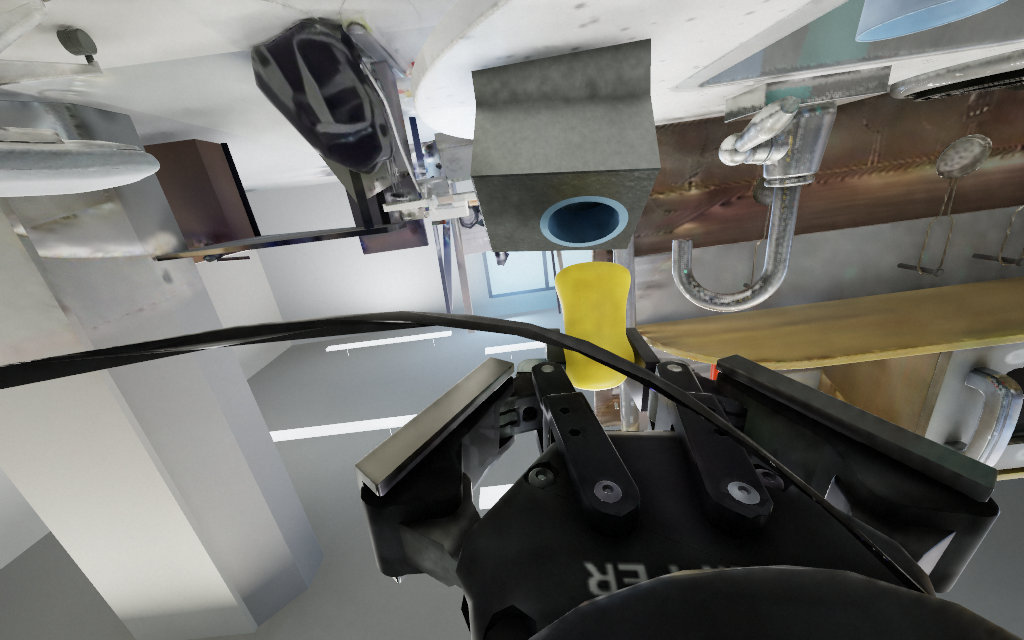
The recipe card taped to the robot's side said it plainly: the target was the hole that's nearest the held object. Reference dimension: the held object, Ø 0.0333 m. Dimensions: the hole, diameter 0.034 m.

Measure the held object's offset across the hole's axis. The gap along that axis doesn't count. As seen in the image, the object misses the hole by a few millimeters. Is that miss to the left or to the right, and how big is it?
To the right, 2.7 mm

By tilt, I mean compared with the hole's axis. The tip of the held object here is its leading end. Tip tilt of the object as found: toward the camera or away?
As found, the tip is tilted 7° toward the camera.
